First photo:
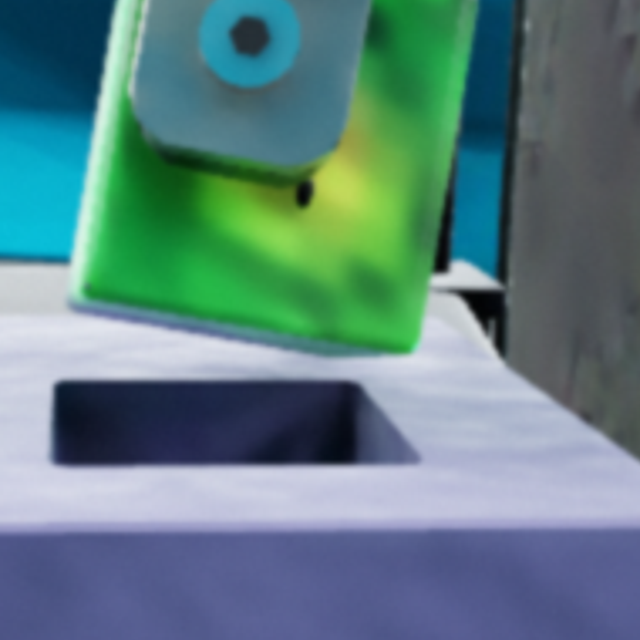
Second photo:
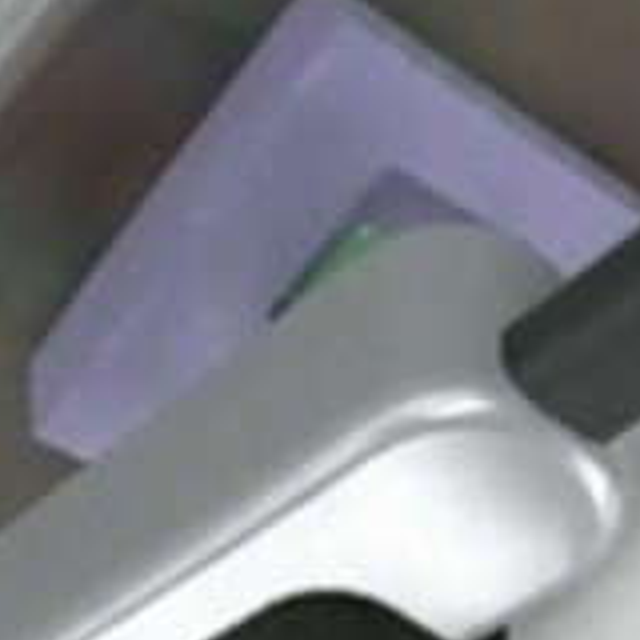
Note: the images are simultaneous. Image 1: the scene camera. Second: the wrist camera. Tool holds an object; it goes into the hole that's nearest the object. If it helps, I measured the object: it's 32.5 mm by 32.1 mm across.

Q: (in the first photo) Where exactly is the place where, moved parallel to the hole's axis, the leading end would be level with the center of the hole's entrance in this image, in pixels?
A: (223, 401)
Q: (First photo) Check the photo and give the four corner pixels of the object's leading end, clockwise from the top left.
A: (59, 311), (78, 296), (425, 359), (339, 361)
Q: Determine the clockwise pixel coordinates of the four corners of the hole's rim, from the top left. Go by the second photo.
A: (386, 160), (538, 253), (418, 397), (262, 318)
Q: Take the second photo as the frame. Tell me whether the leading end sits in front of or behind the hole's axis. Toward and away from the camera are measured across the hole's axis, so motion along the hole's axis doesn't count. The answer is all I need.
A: behind
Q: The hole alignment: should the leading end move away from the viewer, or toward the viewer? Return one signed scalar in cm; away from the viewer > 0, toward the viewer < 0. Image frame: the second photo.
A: -0.25
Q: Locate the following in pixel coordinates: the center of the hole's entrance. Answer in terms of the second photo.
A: (403, 286)
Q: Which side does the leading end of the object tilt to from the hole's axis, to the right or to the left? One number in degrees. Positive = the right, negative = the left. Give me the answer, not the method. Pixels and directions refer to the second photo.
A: 16
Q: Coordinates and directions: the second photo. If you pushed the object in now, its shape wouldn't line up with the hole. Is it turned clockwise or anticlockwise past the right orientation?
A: It's turned anticlockwise past it.
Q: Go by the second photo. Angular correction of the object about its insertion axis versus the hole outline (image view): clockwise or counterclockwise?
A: clockwise
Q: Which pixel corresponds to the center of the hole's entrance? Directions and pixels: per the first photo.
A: (221, 418)
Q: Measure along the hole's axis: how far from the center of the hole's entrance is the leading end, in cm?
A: 0.72 cm
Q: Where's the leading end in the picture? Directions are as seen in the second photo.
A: (386, 337)
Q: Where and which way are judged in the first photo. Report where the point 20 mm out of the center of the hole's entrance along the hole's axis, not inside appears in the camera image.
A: (227, 213)
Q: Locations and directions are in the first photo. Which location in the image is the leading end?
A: (225, 333)
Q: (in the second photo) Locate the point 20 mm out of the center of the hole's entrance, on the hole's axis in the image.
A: (439, 354)
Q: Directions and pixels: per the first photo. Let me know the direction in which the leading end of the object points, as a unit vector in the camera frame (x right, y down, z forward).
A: [-0.17, 0.99, 0.00]
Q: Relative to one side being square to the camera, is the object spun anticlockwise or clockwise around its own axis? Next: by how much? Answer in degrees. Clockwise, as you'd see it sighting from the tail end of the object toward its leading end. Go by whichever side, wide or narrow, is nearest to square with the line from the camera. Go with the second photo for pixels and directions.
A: clockwise, 36 degrees
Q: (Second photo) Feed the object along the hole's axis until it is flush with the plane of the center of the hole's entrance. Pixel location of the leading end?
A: (374, 314)
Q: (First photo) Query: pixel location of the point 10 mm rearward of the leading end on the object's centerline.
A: (241, 235)
